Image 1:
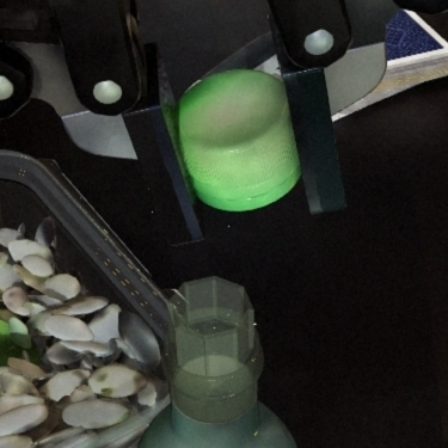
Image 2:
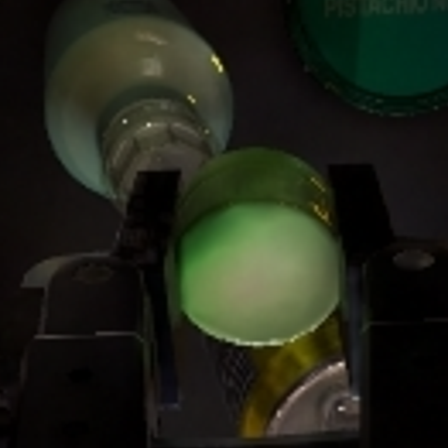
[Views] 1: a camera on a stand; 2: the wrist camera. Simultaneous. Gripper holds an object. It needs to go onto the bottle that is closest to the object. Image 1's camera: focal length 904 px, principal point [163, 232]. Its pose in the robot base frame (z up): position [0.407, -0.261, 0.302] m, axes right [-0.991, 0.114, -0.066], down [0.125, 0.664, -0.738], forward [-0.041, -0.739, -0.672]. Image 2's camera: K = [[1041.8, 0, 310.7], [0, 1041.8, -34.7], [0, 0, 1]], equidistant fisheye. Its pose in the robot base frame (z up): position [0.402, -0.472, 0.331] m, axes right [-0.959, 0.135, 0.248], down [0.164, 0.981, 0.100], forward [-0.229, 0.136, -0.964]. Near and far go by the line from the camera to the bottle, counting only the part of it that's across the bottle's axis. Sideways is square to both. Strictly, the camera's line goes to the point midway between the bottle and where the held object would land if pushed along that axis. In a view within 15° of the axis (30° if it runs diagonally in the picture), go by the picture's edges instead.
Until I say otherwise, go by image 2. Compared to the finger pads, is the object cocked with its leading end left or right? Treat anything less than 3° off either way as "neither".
neither

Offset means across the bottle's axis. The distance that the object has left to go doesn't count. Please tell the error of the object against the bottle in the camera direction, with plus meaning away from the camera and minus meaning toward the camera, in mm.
-2.7 mm

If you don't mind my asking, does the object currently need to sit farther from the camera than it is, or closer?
farther

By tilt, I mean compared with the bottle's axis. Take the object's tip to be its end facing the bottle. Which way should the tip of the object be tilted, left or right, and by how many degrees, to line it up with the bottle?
Left, 12 degrees

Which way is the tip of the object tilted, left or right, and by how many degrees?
Right, 12 degrees
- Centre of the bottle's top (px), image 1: [209, 306]
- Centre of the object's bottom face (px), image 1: [245, 168]
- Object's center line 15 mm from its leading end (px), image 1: [232, 117]
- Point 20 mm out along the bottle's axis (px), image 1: [207, 245]
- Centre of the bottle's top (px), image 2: [171, 193]
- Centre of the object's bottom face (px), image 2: [256, 221]
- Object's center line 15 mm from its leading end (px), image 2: [258, 267]
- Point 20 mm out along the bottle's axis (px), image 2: [186, 229]
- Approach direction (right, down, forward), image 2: [-0.25, -0.10, 0.96]
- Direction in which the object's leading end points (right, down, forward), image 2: [-0.07, -0.21, 0.97]
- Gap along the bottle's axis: 36.3 mm
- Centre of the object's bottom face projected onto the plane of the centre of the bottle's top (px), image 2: [218, 157]
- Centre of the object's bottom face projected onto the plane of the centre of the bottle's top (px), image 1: [246, 285]
